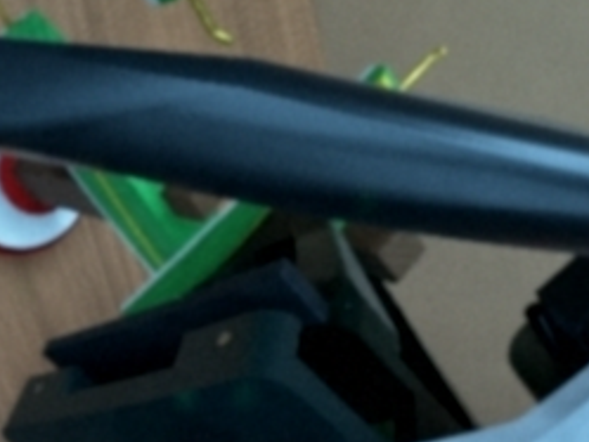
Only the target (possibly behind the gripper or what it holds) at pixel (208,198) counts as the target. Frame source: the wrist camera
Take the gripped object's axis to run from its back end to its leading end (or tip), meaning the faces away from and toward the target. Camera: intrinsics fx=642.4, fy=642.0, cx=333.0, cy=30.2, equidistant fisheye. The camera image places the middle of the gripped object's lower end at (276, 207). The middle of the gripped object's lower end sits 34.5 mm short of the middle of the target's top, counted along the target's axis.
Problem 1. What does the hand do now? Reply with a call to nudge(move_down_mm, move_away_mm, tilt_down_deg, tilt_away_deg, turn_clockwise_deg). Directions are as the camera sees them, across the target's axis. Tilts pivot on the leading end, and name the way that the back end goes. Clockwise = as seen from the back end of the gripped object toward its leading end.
nudge(0.2, -2.1, -7, 17, 0)
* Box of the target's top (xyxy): [190, 175, 226, 222]
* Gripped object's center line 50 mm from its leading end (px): (359, 237)
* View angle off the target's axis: 40°
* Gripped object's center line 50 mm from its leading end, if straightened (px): (396, 219)
